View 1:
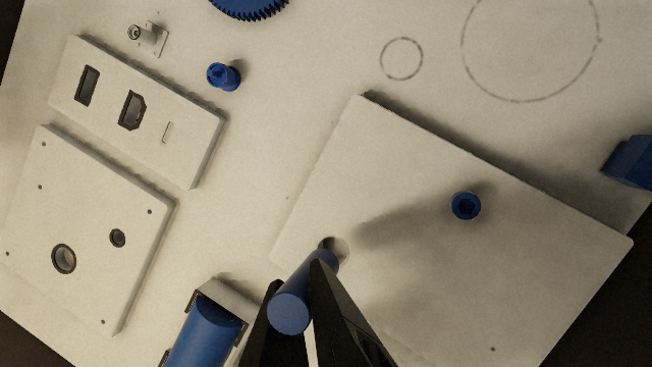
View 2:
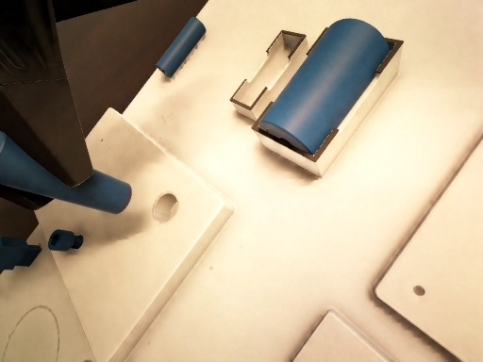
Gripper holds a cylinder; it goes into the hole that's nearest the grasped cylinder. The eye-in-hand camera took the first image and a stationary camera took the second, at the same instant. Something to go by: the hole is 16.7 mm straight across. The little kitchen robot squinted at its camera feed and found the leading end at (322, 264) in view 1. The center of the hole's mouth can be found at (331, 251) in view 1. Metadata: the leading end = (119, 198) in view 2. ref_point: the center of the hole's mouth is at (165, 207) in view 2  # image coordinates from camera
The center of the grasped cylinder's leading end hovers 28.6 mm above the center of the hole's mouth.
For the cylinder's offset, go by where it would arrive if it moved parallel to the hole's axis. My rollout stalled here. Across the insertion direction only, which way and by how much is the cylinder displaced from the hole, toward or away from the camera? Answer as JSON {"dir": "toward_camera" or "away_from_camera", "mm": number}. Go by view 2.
{"dir": "away_from_camera", "mm": 1.5}
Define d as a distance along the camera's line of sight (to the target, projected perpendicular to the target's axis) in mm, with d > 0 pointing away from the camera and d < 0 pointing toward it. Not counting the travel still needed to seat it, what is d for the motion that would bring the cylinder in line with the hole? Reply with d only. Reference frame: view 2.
-1.5
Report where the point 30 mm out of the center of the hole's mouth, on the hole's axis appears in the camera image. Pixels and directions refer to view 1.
(318, 270)
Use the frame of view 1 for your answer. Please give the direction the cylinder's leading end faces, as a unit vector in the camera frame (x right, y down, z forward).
[0.24, -0.13, 0.96]
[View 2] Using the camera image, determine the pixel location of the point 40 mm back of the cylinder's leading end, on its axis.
(21, 164)
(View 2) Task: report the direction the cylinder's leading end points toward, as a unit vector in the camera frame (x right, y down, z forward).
[0.41, 0.34, 0.84]
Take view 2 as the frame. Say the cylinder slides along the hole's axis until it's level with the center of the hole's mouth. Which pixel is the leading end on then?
(161, 211)
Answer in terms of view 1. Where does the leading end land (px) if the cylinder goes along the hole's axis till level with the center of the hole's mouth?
(335, 247)
